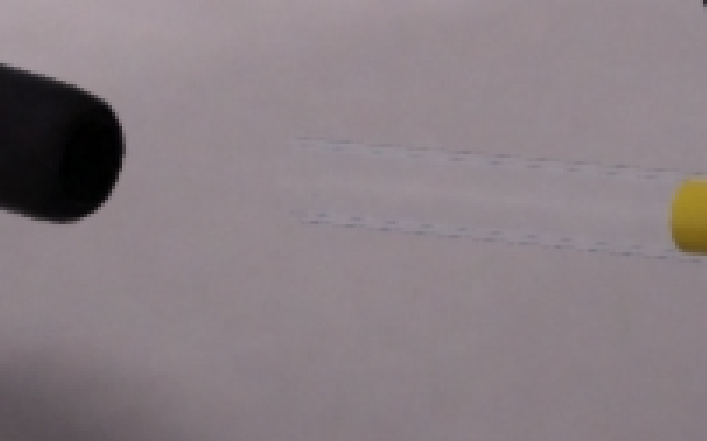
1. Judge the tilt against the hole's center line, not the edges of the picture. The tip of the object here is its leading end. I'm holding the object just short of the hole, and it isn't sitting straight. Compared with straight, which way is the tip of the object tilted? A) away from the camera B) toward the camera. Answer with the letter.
A

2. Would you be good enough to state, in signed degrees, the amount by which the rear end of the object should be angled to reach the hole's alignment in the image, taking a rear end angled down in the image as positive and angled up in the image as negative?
+11°

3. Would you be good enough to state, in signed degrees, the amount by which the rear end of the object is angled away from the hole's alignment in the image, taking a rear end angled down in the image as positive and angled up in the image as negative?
-11°

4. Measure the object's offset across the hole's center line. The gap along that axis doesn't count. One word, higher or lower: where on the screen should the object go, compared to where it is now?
lower

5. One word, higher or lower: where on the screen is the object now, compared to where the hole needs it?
higher

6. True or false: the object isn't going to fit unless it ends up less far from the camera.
True
